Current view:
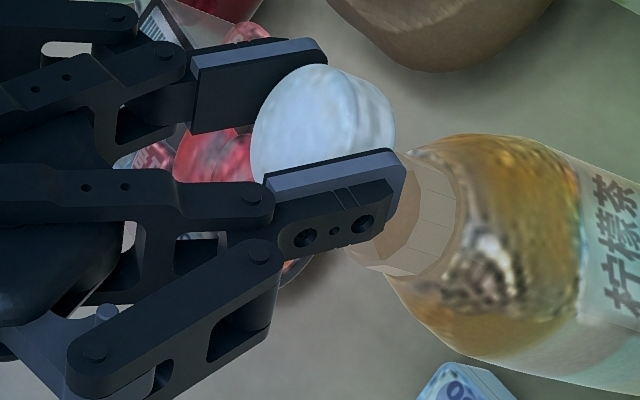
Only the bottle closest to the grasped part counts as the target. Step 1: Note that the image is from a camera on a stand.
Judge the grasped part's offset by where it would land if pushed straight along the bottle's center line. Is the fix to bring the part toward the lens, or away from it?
Away from the lens, 4.1 mm.

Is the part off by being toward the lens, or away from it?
Toward the lens, 4.1 mm.

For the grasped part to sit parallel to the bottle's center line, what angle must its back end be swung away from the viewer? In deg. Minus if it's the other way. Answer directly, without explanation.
-1

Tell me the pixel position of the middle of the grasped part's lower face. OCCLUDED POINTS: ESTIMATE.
[342, 150]

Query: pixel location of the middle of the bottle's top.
[379, 209]

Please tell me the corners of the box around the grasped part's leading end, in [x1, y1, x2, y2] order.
[291, 80, 397, 220]

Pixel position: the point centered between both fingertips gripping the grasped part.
[335, 131]

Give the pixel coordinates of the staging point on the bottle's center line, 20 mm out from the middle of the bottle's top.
[329, 193]

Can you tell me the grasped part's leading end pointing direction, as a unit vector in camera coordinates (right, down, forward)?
[0.70, 0.23, 0.67]

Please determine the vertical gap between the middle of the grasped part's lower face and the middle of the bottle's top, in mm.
24.3 mm

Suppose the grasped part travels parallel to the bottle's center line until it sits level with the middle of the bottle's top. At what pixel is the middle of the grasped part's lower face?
[403, 171]
